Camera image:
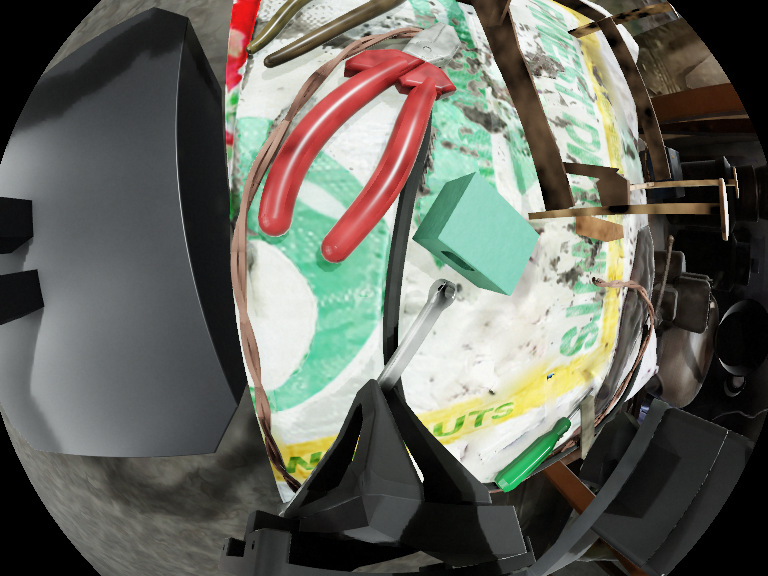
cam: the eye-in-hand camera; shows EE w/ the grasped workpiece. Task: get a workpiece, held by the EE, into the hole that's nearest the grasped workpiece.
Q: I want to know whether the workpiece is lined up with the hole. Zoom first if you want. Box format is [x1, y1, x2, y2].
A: [350, 200, 540, 390]
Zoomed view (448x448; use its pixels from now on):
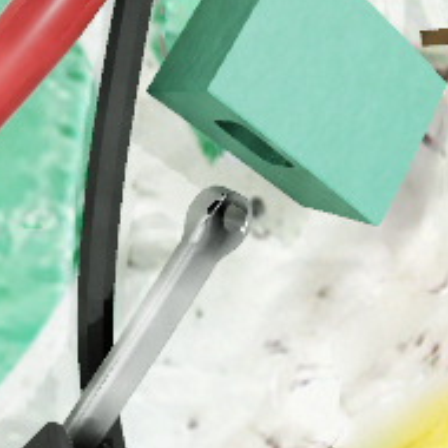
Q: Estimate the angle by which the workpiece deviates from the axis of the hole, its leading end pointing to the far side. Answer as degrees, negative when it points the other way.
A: -2
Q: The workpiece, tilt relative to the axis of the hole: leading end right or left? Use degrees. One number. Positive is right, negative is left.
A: 1
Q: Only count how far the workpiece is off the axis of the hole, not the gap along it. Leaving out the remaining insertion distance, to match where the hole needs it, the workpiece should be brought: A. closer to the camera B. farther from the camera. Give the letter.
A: B
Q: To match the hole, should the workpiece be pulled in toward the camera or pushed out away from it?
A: Pushed out
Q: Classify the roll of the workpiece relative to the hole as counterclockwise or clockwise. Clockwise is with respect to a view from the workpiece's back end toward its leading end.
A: Clockwise
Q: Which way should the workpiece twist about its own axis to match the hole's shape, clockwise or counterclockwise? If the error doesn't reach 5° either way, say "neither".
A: Counterclockwise
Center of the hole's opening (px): (254,143)
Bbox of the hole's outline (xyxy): [209, 119, 299, 169]
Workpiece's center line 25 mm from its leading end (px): (175,290)
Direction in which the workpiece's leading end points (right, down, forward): [0.53, -0.85, -0.02]
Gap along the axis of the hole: 12.9 mm
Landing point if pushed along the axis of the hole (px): (264,141)
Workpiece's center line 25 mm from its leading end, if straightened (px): (177,292)
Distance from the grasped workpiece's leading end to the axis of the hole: 7.5 mm
